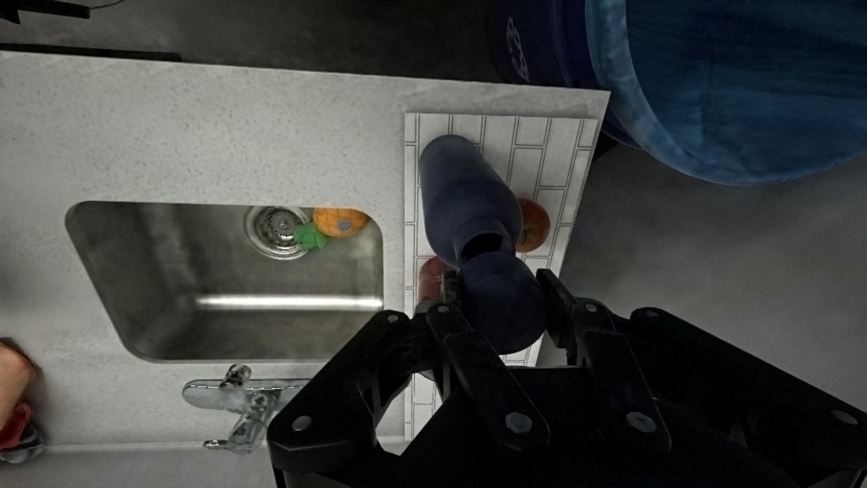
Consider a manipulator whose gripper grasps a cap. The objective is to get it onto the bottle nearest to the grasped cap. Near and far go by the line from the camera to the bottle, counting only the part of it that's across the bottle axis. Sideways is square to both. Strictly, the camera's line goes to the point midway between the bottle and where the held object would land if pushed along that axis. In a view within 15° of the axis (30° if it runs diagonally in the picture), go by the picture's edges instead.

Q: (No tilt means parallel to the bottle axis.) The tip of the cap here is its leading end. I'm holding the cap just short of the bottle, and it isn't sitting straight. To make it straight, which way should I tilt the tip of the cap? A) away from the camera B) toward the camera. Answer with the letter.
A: B
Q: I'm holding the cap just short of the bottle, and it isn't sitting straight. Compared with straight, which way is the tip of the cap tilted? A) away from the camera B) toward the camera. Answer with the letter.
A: A
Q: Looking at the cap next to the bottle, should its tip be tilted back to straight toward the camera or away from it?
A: Its tip should be tilted back toward the camera.
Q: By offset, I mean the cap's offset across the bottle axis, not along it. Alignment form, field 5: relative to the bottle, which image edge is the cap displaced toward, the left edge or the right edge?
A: Left edge
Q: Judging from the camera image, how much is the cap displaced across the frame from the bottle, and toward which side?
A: 3 mm toward the left
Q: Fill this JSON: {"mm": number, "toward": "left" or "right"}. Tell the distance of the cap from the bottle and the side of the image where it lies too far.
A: {"mm": 3, "toward": "left"}
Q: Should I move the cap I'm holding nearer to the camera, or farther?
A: I should move it farther.
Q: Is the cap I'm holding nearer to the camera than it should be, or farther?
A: It's nearer than it should be.
